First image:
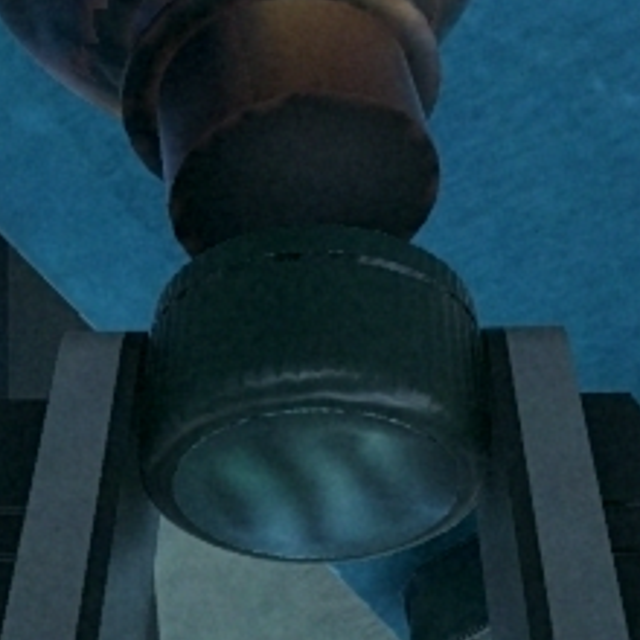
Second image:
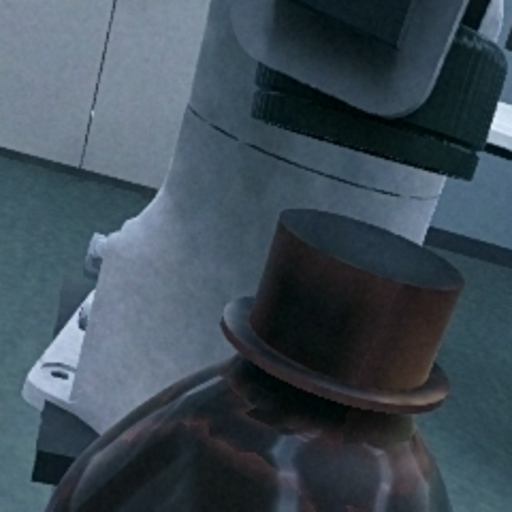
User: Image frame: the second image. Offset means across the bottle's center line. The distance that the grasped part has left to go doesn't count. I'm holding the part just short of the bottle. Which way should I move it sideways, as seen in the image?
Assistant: Right.

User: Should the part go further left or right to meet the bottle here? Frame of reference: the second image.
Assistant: right

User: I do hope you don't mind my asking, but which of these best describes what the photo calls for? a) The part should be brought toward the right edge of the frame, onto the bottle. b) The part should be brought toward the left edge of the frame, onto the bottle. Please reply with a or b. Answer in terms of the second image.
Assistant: a

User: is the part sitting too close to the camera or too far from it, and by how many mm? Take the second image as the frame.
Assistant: too far from the camera, 2 mm

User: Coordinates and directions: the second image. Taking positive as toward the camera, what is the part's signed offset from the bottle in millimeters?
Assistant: -2 mm

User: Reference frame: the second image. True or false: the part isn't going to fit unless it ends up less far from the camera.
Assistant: True

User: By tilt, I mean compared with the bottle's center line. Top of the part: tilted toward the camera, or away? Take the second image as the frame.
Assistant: Away

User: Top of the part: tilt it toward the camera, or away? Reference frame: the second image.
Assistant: Toward

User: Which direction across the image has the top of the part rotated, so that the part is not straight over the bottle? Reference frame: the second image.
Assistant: Left

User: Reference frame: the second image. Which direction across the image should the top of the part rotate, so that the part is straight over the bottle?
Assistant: Right
